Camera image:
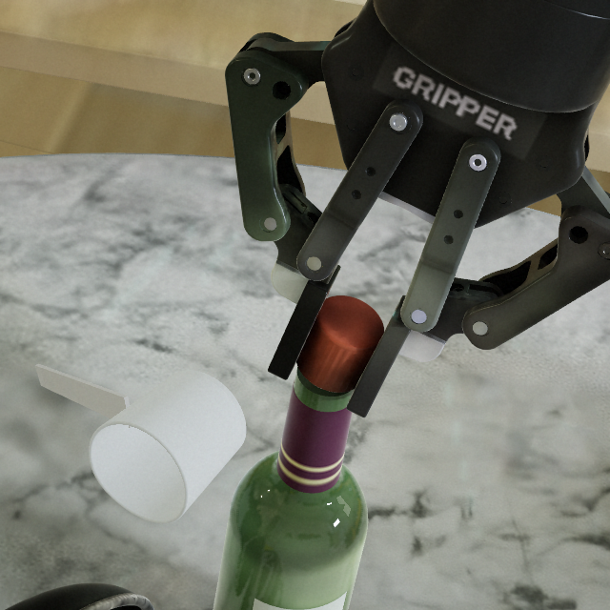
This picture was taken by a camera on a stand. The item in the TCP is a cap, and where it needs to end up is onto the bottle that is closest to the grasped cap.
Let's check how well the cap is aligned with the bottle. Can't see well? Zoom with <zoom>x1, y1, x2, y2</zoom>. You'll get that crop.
<zoom>240, 290, 400, 450</zoom>
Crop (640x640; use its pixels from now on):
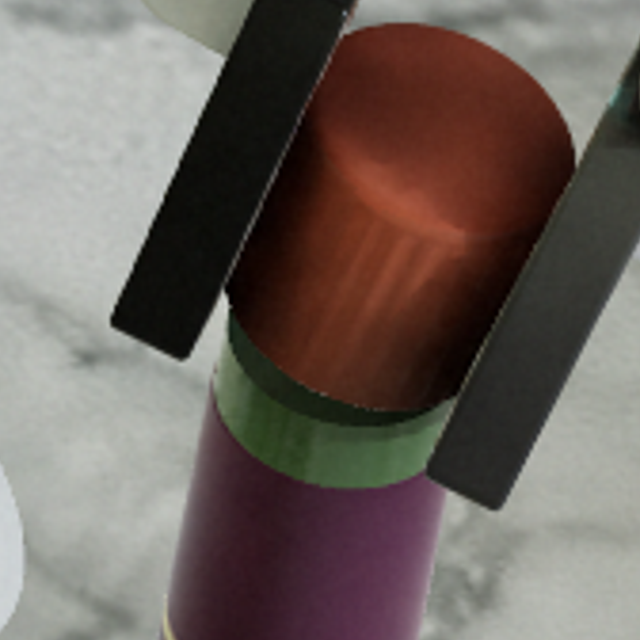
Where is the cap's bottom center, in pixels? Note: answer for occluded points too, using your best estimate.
[358, 299]
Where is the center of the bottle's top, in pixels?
[349, 334]
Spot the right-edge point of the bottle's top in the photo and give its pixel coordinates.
[471, 359]
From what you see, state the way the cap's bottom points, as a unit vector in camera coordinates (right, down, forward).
[-0.30, 0.66, 0.69]
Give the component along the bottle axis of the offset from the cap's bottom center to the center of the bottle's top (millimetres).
6.1 mm
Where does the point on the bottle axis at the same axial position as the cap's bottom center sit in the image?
[358, 284]
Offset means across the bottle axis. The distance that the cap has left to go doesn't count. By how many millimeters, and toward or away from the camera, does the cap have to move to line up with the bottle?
1.7 mm away from the camera.
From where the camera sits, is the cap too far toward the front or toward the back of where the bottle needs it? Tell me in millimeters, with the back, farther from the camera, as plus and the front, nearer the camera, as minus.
-1.7 mm
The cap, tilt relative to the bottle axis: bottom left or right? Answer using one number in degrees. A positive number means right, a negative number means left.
-10
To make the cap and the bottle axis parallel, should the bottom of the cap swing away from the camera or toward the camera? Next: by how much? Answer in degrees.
0°
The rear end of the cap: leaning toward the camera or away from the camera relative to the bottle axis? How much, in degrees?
0°
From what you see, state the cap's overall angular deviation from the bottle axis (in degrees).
10°
